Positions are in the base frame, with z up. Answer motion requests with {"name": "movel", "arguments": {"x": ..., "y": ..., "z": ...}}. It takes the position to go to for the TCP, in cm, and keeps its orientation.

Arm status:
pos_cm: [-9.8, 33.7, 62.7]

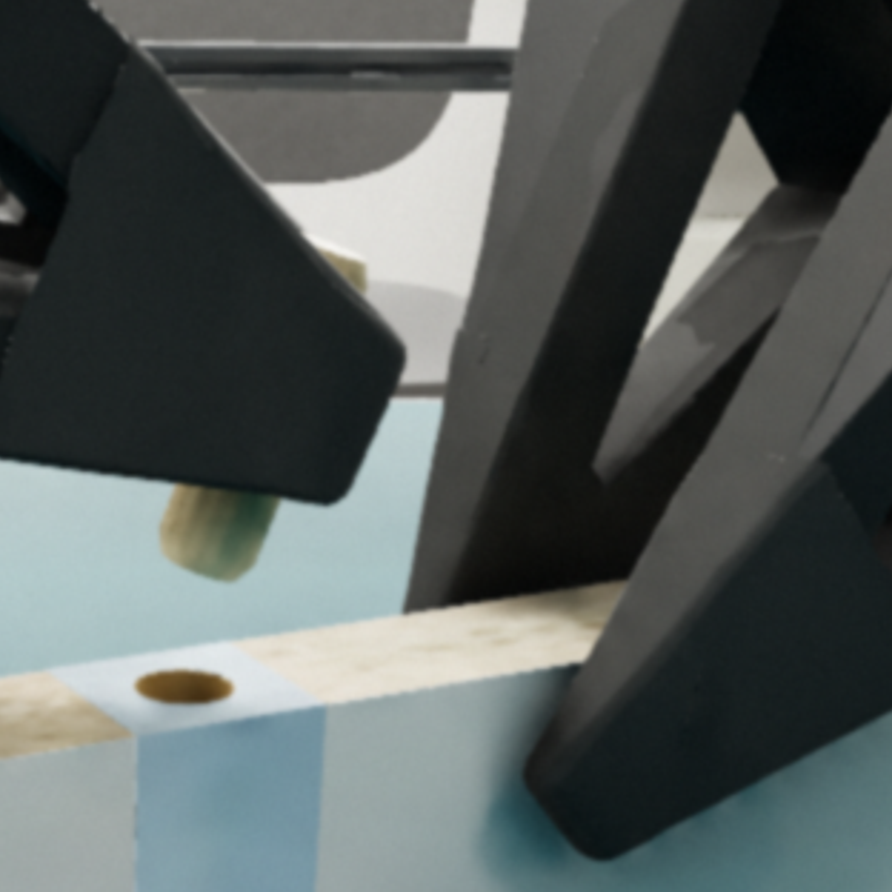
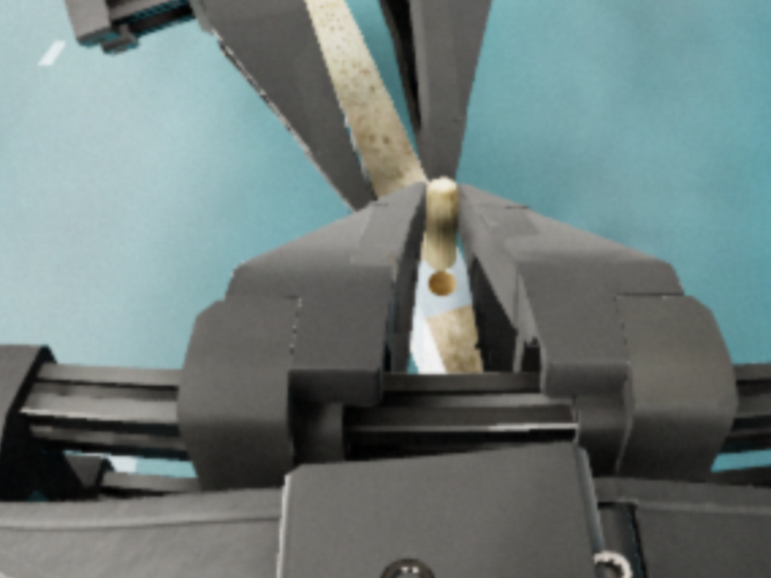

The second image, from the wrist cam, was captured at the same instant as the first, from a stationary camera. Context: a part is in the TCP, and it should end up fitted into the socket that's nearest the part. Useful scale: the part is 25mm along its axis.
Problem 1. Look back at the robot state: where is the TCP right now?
[-9.8, 33.7, 62.7]

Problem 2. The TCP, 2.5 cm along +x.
{"name": "movel", "arguments": {"x": -7.3, "y": 33.7, "z": 62.7}}
